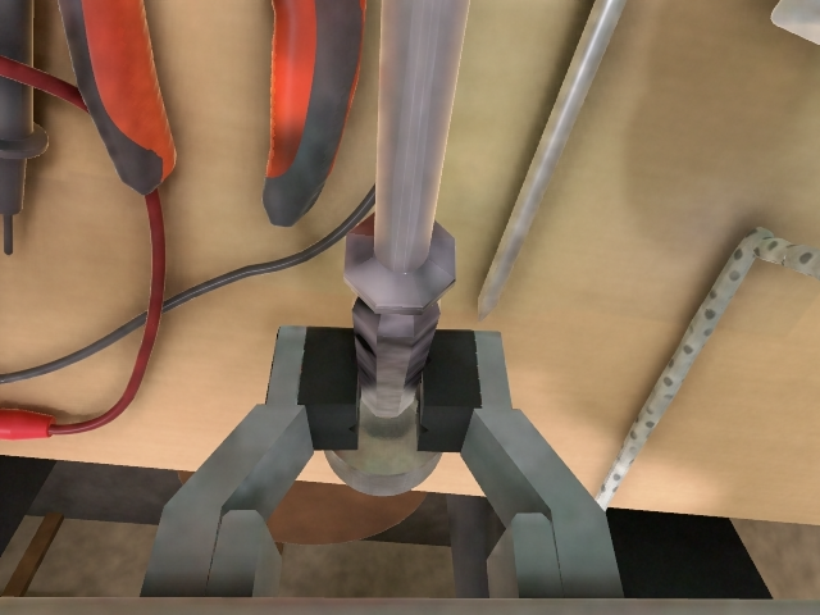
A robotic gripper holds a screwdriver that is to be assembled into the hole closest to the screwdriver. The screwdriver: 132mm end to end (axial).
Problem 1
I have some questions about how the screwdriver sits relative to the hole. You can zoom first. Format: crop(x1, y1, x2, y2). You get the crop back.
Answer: crop(280, 270, 490, 480)
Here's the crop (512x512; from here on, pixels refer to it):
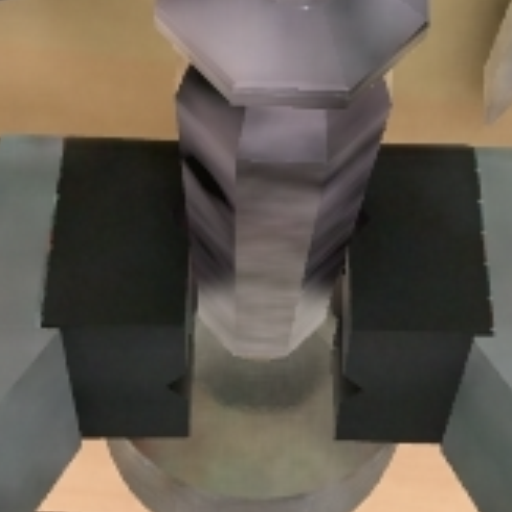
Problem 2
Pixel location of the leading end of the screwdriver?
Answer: (260, 309)
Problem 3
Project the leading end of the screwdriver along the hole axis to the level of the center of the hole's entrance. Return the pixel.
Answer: (259, 320)
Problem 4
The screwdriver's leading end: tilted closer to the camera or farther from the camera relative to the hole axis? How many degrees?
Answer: 8 degrees farther
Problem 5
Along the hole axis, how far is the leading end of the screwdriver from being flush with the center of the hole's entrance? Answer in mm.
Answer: 3.3 mm
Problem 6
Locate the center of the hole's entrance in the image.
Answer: (260, 324)
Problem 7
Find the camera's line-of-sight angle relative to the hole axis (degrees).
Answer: 19
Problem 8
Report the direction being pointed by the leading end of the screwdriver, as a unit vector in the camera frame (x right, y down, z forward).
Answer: [-0.06, 0.36, 0.93]
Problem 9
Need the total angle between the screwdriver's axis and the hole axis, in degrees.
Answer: 8
